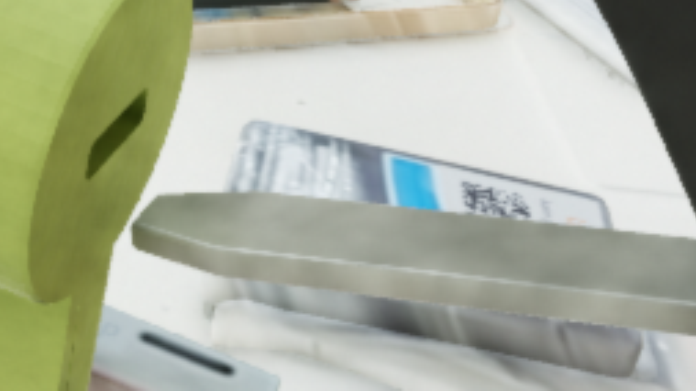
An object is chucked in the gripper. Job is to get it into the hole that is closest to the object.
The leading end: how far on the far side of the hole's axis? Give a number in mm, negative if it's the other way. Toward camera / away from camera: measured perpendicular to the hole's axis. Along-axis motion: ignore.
6
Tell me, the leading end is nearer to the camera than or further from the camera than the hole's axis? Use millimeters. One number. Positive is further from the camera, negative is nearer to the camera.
6
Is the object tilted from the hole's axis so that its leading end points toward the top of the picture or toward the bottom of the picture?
Down
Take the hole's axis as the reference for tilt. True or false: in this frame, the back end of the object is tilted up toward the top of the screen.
True
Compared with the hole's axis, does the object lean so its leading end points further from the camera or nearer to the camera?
Further
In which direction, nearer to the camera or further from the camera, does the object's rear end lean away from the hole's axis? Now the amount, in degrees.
Nearer, 13°
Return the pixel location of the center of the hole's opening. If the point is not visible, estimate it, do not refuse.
(117, 132)
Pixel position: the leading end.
(142, 221)
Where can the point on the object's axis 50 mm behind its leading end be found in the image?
(635, 277)
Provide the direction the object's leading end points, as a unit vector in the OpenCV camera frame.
[-0.92, -0.01, 0.39]
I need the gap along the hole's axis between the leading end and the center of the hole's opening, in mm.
4 mm
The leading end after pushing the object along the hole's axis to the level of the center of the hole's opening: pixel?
(107, 206)
